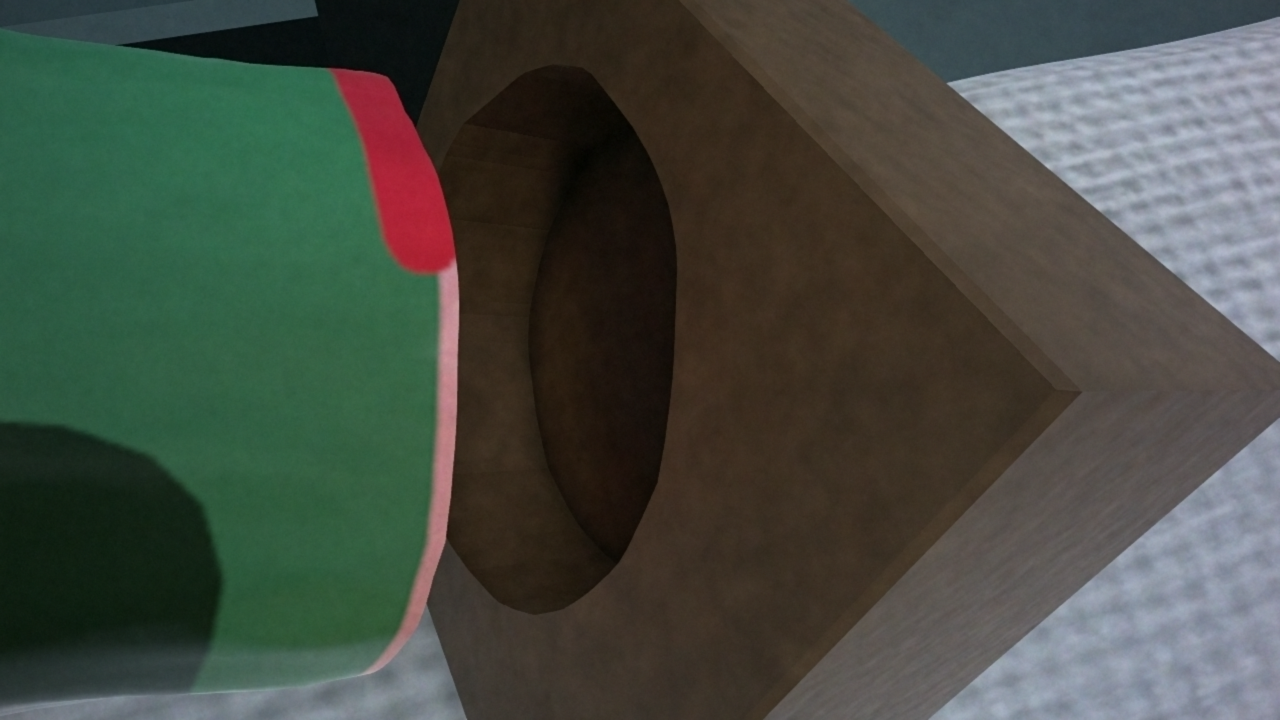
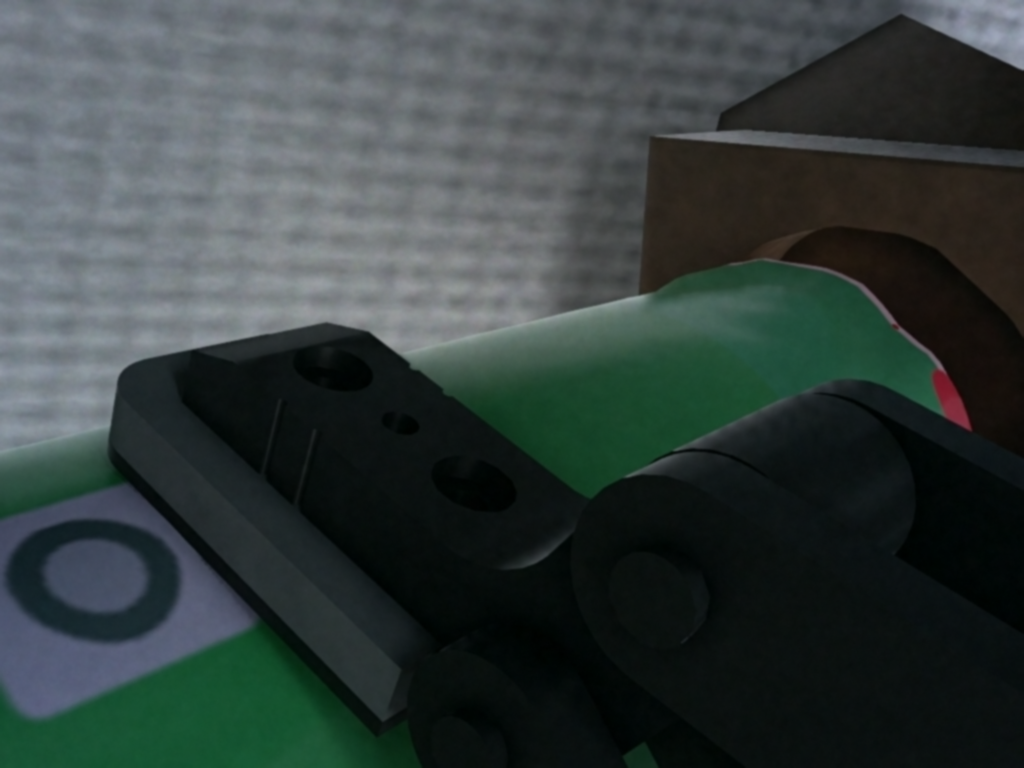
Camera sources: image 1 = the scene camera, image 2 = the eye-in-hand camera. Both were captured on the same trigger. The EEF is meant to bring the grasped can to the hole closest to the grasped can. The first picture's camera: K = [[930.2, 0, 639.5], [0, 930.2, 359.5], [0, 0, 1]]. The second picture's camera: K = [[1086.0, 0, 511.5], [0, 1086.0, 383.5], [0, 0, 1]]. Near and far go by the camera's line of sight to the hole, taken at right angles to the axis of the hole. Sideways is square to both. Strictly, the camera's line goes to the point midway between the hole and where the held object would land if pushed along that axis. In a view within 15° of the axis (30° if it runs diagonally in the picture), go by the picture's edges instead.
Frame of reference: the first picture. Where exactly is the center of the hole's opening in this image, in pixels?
(512, 338)
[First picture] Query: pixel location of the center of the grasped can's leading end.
(347, 371)
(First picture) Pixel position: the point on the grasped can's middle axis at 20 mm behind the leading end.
(170, 372)
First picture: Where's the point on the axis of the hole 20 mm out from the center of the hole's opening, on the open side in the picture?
(373, 333)
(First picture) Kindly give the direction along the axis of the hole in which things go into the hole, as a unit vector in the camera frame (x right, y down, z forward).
[0.80, 0.02, 0.60]
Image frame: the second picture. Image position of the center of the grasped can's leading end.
(776, 449)
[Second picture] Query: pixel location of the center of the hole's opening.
(845, 411)
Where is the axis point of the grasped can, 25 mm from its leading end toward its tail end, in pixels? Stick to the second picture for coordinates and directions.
(710, 483)
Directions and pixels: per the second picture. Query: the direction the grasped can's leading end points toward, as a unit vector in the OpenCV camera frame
[0.63, -0.19, 0.75]
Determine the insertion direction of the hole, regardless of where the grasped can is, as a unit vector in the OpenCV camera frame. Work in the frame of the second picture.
[0.62, -0.21, 0.76]
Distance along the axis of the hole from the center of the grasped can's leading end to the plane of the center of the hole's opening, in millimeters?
23 mm
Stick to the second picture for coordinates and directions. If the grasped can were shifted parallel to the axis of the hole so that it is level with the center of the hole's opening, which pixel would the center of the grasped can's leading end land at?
(825, 420)
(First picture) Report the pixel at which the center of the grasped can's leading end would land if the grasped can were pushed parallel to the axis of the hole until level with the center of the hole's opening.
(509, 372)
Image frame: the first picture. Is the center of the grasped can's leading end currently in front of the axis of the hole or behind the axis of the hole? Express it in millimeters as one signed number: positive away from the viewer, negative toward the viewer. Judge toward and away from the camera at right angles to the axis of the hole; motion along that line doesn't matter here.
0
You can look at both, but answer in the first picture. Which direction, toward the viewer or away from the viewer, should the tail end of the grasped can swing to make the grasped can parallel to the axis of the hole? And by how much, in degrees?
1° toward
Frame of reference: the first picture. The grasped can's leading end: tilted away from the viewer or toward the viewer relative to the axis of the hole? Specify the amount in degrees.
1° toward
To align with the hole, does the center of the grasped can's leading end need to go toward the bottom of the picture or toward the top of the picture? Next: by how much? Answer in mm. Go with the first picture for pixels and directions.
5 mm up
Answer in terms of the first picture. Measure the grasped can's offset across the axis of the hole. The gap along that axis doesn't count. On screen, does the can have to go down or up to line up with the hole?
Up
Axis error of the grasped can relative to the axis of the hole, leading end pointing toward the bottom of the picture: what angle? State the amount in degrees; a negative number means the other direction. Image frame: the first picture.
-1
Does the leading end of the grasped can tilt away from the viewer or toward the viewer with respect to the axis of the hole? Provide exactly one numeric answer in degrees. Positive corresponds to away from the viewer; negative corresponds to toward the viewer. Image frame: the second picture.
-1
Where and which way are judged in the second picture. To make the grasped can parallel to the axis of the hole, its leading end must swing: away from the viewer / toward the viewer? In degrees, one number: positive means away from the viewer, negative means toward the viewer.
+1
